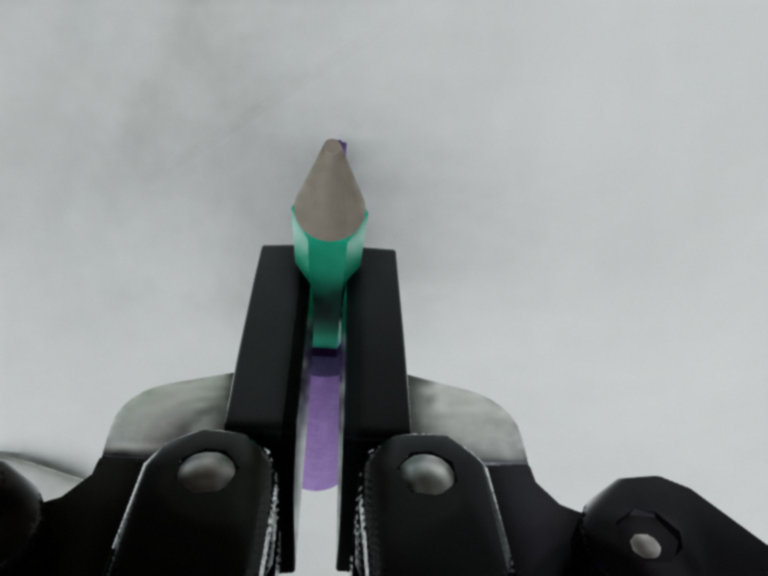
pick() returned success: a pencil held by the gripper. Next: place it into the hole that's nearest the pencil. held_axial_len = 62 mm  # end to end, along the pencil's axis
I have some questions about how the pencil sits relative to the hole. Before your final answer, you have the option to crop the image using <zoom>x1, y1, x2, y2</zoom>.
<zoom>200, 140, 440, 380</zoom>
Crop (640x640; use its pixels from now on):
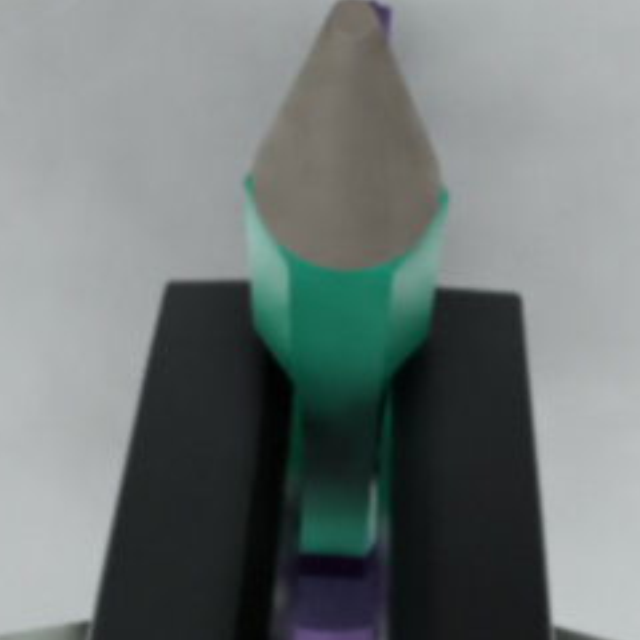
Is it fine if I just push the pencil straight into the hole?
Not yet. Swing the pencil's back end 18.6 degrees away from the viewer, pivoting on its leading end. Shift the pencil 1 mm toward the viewer. Then push it straight in.
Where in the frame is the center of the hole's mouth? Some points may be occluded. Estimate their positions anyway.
[331, 522]
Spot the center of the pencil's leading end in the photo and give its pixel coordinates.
[334, 500]
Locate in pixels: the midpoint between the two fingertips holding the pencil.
[337, 443]
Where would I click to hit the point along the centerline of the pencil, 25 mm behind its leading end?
[339, 367]
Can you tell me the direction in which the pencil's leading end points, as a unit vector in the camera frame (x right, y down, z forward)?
[-0.08, 0.31, 0.95]
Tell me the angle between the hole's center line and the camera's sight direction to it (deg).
33.5
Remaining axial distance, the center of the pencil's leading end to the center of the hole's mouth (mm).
2 mm
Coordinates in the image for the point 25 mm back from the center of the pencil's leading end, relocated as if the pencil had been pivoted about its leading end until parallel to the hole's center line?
[352, 232]
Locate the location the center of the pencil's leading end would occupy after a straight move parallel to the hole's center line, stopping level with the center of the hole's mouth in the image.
[332, 516]
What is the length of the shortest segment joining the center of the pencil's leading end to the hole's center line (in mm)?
1
